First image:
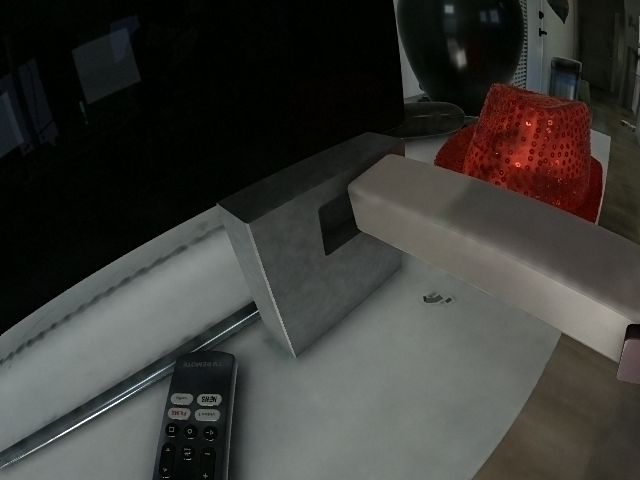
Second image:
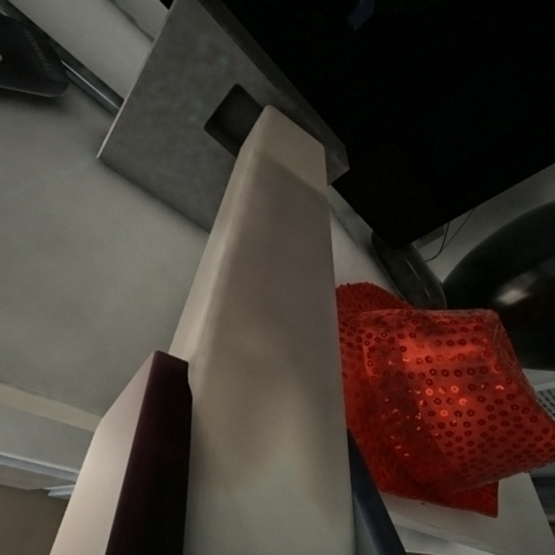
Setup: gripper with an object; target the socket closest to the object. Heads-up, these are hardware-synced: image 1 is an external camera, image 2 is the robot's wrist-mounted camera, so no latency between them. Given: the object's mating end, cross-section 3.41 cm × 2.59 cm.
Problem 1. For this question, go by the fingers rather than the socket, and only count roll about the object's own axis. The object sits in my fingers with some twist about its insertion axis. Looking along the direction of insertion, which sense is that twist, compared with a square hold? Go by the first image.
Counterclockwise
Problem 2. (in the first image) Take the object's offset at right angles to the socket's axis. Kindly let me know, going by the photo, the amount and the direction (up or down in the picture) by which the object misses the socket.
Up, 16.5 mm
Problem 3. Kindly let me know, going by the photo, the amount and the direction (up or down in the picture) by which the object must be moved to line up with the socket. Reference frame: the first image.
Down, 16.5 mm
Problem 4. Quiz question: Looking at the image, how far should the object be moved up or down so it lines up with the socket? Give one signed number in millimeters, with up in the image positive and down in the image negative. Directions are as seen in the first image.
-16.5 mm
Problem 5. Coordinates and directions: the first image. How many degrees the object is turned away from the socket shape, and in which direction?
10° counterclockwise
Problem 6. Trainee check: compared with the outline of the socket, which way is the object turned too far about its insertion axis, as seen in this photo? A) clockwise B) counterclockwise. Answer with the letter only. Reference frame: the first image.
B
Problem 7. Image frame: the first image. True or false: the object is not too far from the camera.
False
